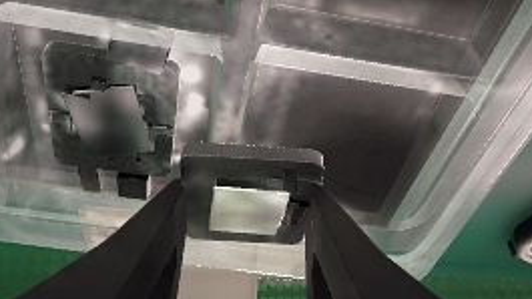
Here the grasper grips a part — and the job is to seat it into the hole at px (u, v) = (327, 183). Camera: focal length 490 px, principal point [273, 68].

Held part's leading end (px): [248, 192]
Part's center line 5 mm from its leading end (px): [247, 213]
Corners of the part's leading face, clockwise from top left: [181, 140], [325, 149], [300, 233], [187, 227]
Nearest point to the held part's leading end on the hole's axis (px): [328, 197]
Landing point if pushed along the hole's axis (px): [249, 178]
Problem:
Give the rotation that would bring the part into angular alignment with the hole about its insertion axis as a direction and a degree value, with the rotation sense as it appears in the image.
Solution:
clockwise 6 deg
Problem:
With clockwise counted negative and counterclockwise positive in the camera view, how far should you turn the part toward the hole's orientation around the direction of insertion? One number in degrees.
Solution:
-6°
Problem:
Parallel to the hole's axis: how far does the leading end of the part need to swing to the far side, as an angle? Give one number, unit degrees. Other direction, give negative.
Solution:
7
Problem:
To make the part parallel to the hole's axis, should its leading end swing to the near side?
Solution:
No
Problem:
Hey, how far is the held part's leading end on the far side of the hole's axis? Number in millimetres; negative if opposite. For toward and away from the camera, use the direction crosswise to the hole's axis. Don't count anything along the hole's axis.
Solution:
-1.6
